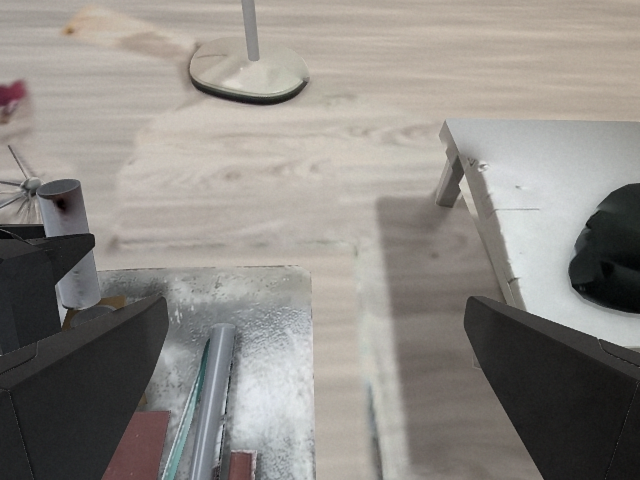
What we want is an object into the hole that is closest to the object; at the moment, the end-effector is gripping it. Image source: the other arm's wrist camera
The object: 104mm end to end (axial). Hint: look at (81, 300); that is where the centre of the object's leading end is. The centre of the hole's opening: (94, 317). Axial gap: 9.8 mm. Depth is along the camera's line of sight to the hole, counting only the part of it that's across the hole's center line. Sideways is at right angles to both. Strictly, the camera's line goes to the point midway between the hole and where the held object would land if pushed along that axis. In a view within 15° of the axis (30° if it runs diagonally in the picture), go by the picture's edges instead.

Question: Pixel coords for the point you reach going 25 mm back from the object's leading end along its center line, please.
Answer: (76, 275)
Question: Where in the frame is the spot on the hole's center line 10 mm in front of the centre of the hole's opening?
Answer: (92, 307)
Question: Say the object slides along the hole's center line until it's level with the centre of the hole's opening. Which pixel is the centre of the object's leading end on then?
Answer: (83, 310)
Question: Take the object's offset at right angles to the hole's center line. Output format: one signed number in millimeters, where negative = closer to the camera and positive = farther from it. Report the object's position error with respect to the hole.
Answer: 15
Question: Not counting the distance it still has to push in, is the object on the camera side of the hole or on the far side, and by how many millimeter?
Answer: On the far side, 15 mm.
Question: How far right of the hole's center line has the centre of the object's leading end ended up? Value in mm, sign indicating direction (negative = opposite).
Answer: -7
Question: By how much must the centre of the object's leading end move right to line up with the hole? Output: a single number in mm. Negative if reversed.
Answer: 7
